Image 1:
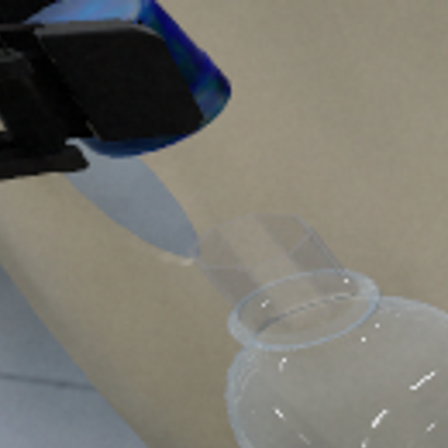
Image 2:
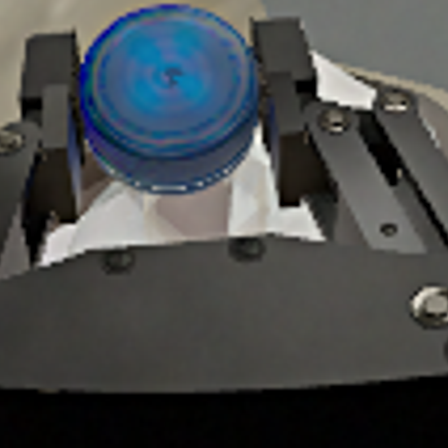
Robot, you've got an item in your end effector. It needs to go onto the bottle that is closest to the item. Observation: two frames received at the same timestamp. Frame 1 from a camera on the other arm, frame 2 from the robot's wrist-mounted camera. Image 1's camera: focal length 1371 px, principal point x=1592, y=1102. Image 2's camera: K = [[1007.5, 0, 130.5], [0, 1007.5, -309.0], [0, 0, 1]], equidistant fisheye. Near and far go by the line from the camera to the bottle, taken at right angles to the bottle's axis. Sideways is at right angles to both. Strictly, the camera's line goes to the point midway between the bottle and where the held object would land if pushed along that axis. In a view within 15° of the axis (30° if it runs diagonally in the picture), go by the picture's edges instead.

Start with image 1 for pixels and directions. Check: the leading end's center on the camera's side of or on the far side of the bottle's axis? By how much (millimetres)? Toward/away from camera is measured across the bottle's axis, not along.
7 mm to the far side

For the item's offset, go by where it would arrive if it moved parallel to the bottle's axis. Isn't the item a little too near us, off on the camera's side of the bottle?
No

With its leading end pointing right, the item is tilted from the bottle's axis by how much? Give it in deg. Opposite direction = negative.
7

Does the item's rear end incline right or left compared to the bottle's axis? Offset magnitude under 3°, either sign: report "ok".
Left
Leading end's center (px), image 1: x=160, y=114
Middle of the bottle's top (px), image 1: x=251, y=240
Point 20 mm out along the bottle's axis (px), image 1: x=174, y=144
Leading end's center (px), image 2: x=170, y=119
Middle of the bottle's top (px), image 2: x=205, y=187
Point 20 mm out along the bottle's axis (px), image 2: x=207, y=134
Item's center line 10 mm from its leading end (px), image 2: x=169, y=94
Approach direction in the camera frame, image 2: [0.04, 0.85, 0.53]
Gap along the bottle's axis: 23 mm
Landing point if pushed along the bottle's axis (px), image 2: x=172, y=182
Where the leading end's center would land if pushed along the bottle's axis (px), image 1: x=248, y=226
